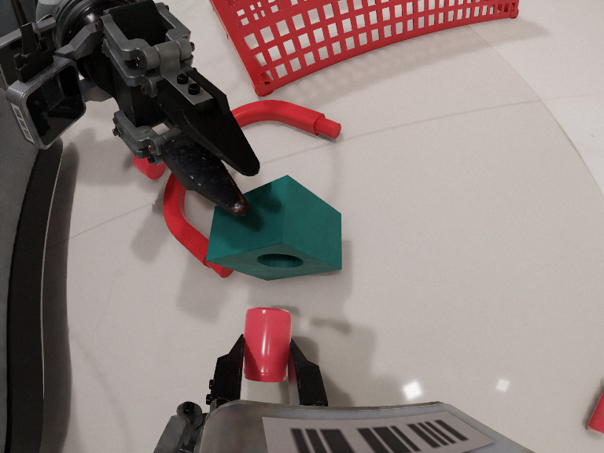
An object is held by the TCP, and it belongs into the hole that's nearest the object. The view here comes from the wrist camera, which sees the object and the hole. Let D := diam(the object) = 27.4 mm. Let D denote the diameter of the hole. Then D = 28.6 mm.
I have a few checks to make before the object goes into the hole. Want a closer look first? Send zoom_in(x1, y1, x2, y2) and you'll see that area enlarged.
zoom_in(160, 230, 350, 420)
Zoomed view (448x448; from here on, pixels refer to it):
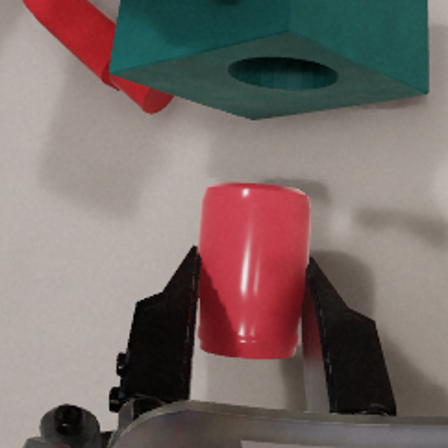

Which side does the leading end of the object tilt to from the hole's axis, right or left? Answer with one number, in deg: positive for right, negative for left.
0

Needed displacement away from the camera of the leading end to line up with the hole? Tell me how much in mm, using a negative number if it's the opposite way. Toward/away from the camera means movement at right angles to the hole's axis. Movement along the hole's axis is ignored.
-5

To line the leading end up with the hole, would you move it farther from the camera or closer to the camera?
Closer

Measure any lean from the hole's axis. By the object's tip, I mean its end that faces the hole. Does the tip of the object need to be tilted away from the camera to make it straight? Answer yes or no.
yes

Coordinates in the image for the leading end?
[257, 187]

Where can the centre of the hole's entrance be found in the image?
[282, 74]

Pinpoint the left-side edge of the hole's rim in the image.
[226, 70]

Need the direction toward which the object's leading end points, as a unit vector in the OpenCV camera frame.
[0.05, -0.93, 0.36]

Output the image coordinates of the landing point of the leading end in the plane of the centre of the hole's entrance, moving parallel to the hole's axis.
[265, 79]
